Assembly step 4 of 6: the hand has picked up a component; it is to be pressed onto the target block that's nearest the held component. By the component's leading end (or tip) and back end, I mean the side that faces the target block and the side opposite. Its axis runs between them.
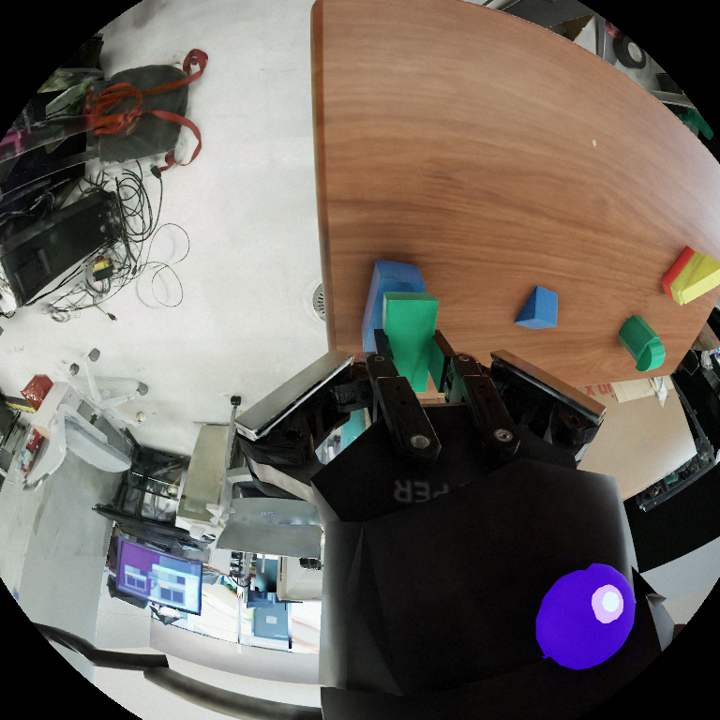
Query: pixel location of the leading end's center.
(404, 338)

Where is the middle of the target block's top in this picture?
(392, 321)

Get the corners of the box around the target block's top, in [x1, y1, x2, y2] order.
[362, 277, 427, 356]

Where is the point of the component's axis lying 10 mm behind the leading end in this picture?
(407, 346)

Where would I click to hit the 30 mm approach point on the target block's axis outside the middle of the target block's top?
(398, 351)

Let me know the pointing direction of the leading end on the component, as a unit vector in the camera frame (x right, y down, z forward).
[-0.03, -0.51, 0.86]

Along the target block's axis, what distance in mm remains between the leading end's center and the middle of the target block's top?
19 mm

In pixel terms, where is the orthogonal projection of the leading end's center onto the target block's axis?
(396, 339)

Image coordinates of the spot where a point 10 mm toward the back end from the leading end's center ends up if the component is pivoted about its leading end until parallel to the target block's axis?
(406, 349)

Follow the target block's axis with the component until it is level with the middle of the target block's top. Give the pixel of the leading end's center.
(399, 320)

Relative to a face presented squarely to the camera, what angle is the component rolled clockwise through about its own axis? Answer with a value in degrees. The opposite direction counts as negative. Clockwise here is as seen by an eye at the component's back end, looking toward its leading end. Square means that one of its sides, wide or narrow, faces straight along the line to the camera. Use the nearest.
22

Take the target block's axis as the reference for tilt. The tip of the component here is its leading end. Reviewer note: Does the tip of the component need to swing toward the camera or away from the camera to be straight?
The tip needs to swing 13° toward the camera.

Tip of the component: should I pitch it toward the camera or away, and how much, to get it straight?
Toward, 13°

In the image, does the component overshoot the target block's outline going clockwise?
No.
